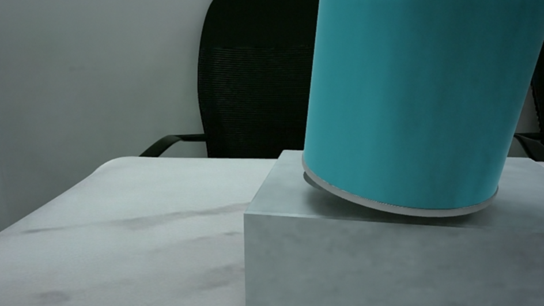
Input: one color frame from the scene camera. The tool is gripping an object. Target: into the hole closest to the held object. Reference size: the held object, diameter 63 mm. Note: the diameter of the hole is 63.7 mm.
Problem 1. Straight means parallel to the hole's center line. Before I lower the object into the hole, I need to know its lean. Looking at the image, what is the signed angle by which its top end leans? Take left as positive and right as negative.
-6°
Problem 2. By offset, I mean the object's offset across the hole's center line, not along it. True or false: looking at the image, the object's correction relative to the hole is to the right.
False
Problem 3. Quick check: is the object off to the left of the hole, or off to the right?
It's off to the right.
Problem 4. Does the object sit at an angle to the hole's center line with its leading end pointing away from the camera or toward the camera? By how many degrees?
Away, 8°
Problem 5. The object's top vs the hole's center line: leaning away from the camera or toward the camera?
Toward
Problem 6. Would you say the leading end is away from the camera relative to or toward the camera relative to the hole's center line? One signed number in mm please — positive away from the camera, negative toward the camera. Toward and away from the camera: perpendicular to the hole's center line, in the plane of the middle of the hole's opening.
-25
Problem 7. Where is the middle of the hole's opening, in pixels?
(382, 176)
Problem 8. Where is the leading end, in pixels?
(393, 169)
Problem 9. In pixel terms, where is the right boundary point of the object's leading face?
(495, 185)
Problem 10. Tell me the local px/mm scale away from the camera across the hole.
0.7
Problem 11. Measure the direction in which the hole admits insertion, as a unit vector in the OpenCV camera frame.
[0.02, 0.97, 0.26]
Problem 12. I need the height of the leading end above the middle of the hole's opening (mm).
10 mm
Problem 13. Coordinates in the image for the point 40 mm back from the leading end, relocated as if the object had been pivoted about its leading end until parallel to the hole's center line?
(402, 48)
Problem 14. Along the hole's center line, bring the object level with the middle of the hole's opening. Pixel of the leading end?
(391, 197)
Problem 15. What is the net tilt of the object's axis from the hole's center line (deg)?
10°
